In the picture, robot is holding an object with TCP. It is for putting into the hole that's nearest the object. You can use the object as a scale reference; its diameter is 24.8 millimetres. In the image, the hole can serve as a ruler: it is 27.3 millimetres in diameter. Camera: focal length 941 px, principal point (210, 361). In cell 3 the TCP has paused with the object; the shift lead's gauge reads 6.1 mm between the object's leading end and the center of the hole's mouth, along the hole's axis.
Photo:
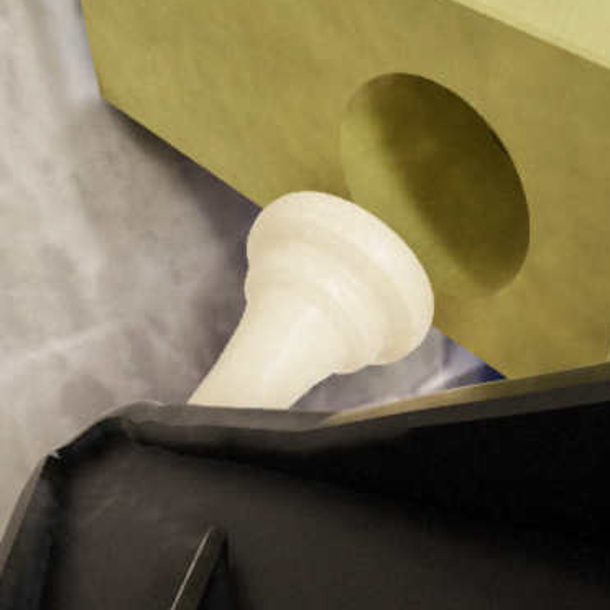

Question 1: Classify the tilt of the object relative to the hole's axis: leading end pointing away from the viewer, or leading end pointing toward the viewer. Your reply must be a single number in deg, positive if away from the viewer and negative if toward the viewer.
3
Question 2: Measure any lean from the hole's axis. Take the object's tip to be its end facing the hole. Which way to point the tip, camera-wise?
Toward the camera.
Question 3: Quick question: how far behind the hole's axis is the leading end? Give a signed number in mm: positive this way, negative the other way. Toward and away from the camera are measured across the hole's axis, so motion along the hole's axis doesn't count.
13.1
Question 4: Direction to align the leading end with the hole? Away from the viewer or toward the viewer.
Toward
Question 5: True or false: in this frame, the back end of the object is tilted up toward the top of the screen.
False
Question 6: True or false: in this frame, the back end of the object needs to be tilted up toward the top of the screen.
True
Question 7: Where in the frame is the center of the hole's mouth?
(427, 191)
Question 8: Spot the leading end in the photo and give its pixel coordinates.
(347, 268)
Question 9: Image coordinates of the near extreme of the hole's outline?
(500, 139)
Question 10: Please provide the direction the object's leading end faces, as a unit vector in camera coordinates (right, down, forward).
[0.60, -0.69, 0.40]
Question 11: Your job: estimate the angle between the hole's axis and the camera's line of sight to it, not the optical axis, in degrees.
52
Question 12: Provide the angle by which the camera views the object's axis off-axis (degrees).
57
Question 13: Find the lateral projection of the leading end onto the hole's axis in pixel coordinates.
(388, 216)
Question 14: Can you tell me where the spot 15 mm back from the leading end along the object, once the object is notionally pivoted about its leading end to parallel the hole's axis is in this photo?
(254, 332)
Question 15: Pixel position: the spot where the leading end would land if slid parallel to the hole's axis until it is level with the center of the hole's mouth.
(382, 245)
